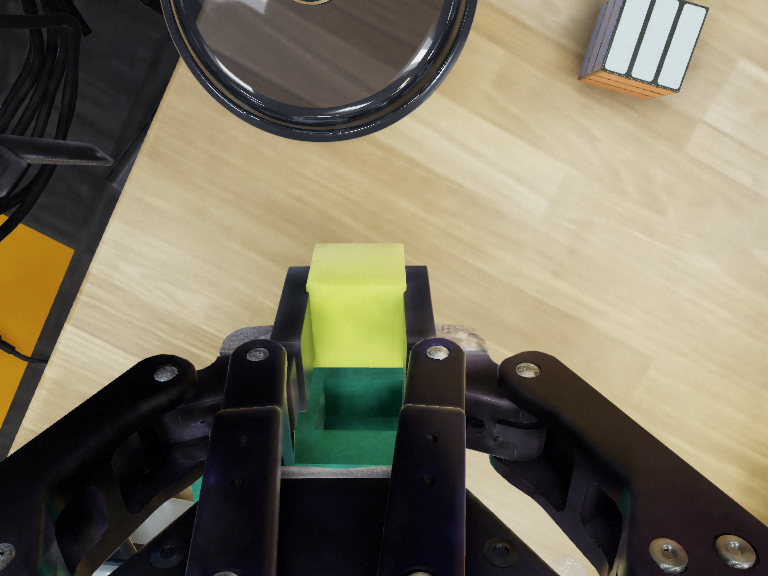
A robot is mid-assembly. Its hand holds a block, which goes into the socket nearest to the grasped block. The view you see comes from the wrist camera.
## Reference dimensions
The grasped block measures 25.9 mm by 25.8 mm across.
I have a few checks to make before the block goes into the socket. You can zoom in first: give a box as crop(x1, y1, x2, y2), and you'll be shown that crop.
crop(170, 170, 520, 520)
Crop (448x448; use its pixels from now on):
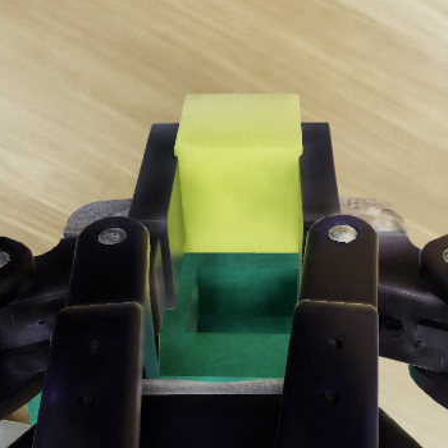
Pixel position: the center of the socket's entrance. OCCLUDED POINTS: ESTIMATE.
x=244, y=298
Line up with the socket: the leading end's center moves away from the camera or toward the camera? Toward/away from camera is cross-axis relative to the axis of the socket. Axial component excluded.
away
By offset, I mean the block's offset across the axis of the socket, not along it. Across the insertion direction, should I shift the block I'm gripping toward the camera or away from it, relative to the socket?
I should shift it away from the camera.
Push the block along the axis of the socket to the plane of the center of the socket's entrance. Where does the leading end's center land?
x=243, y=311
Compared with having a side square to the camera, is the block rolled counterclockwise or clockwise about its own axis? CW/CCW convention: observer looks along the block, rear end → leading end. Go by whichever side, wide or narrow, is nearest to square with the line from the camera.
clockwise
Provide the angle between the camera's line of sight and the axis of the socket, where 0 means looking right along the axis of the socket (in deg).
53 deg
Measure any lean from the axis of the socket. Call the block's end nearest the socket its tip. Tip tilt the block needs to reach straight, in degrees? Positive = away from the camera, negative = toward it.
-3°
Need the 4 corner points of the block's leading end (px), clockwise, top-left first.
x=191, y=190, x=296, y=190, x=300, y=254, x=180, y=253
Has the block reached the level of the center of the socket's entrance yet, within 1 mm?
no
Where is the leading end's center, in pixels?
x=242, y=220
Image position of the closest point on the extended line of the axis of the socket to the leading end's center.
x=243, y=209
